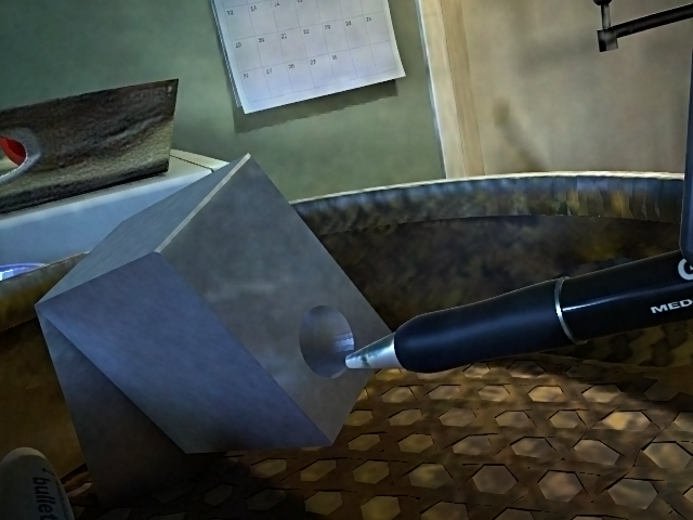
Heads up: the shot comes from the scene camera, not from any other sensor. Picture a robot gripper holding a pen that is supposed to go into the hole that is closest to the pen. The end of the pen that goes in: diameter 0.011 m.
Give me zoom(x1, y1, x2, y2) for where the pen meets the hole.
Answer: zoom(220, 230, 510, 520)
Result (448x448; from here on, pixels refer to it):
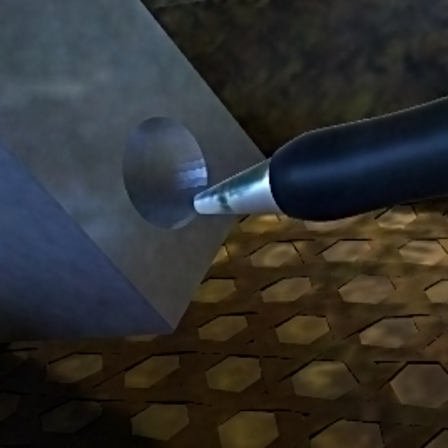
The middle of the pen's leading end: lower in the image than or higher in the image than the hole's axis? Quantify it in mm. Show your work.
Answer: Leading end at (200, 203), hole at (166, 172)
Gap along the axis ≈ 9.9 mm
Pushed straight in, it lands at (150, 212)
Its miss has a component of 36.3 px toward the bottom of the picture
Scale that way ≈ 7.26 px/mm
Offset = 36.3 / 7.26 = 5.0 mm
Answer: Lower, 5.0 mm
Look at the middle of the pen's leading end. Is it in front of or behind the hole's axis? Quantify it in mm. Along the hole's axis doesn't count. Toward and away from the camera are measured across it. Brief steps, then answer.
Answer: Leading end at (200, 203), hole at (166, 172)
Gap along the axis ≈ 9.9 mm
Pushed straight in, it lands at (150, 212)
Its miss has a component of 22.4 px toward the viewer
Scale that way ≈ 5.33 px/mm
Offset = 22.4 / 5.33 = 4.2 mm
Answer: In front, 4.2 mm
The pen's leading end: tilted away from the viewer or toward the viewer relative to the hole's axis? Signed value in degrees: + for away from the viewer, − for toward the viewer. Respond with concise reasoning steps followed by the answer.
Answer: Leading end at (200, 203)
30 mm back along its center line: (397, 158)
If it were straight, that would be at (385, 172)
The difference has a component of 15.6 px away from the viewer
At about 5.21 px/mm, that's 15.6 / 5.21 = 3.0 mm
Its back end leans asin(3.0 / 30) = 6° that way, so its leading end points toward the viewer
Answer: -6
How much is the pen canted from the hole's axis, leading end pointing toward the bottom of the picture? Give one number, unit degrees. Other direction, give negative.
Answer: 2
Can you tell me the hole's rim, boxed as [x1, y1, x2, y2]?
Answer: [122, 116, 206, 229]
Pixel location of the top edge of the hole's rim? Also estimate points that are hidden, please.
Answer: (155, 116)
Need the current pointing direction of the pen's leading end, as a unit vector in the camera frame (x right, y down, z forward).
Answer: [-0.75, 0.26, 0.61]
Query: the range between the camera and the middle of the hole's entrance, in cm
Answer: 15.5 cm
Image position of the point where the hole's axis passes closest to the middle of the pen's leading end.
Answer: (215, 162)
